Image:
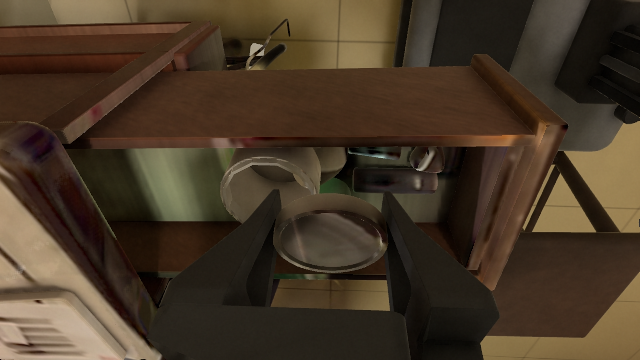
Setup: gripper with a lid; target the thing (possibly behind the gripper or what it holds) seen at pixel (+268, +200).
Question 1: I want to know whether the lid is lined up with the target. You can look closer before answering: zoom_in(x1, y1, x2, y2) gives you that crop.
zoom_in(170, 50, 480, 360)
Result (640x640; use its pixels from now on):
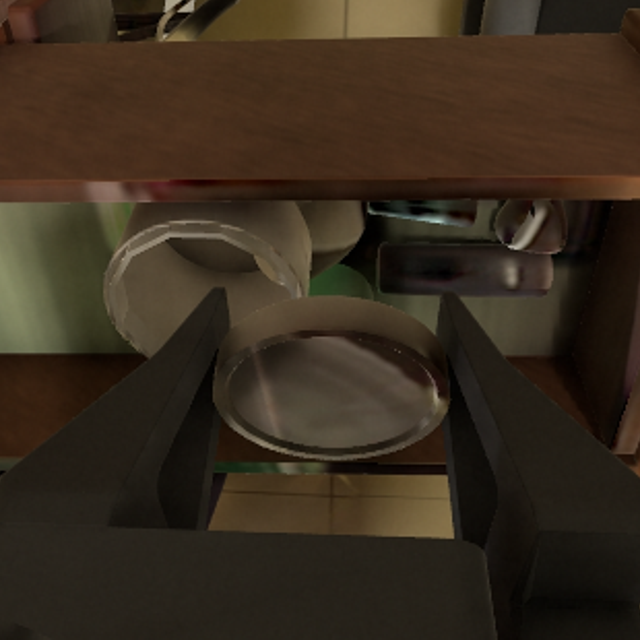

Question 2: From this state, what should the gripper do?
Tilt the lid's back end 10 degrees toward the camera, pivoting on its leading end. Shift the lid 31.7 mm left. Then slide it straight on.

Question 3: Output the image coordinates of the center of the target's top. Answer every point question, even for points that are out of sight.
[204, 310]

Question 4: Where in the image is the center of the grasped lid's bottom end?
[331, 369]

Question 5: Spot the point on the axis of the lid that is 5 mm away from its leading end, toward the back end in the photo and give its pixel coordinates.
[330, 387]

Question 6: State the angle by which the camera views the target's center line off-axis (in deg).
42 degrees

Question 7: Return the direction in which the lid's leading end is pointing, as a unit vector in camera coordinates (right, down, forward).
[0.04, -0.73, 0.68]

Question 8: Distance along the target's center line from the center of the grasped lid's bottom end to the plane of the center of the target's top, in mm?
13.6 mm

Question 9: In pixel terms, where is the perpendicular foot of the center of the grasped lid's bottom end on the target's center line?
[194, 348]

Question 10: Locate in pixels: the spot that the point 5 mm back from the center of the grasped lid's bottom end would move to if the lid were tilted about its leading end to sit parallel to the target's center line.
[330, 385]

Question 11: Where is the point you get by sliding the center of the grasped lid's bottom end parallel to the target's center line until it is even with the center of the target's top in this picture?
[332, 330]
